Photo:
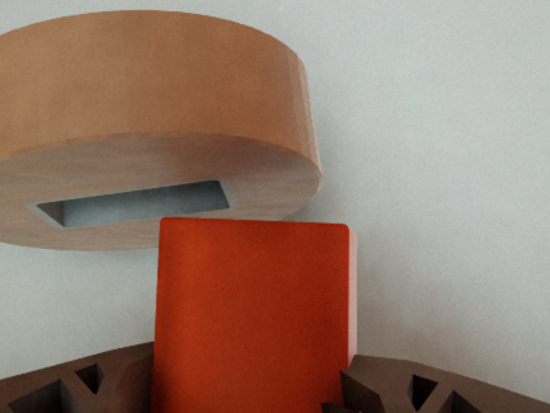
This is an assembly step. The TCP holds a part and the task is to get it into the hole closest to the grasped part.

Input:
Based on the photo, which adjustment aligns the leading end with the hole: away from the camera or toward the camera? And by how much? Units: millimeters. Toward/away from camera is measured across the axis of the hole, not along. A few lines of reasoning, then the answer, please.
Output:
Leading end at (260, 221), hole at (137, 206)
Gap along the axis ≈ 7.6 mm
Pushed straight in, it lands at (255, 175)
Its miss has a component of 20.1 px toward the camera
Scale that way ≈ 1.85 px/mm
Offset = 20.1 / 1.85 = 10.9 mm
Answer: Away, 10.9 mm
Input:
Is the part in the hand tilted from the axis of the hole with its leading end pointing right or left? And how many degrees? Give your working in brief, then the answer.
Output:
Leading end at (260, 221)
20 mm back along its center line: (256, 353)
If it were straight, that would be at (275, 352)
The difference has a component of 18.0 px left
At about 6.71 px/mm, that's 18.0 / 6.71 = 2.7 mm
Its rear end leans asin(2.7 / 20) = 8° that way, so its leading end points right
Answer: Right, 8°
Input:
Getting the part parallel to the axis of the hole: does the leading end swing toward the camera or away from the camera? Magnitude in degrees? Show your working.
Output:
If it were straight, the part would be seen about 75° from end-on
It's seen about 84° from end-on
Its rear end leans 84 - 75 = 9° away from the camera, so its leading end points toward the camera
Answer: Away, 9°
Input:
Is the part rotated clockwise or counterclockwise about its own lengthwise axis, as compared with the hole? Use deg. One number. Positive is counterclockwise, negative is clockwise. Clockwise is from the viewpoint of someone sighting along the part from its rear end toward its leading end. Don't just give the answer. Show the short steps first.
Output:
Across its leading end, its midline runs from (173, 220) to (353, 222)
Matched to the hole, that would run from (170, 218) to (353, 224)
So it's rolled about 8° counterclockwise
Answer: 8
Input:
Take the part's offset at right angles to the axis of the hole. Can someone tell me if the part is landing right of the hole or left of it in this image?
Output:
It's landing right of it.
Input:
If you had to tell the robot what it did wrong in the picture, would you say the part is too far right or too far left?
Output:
I'd say it's too far right.
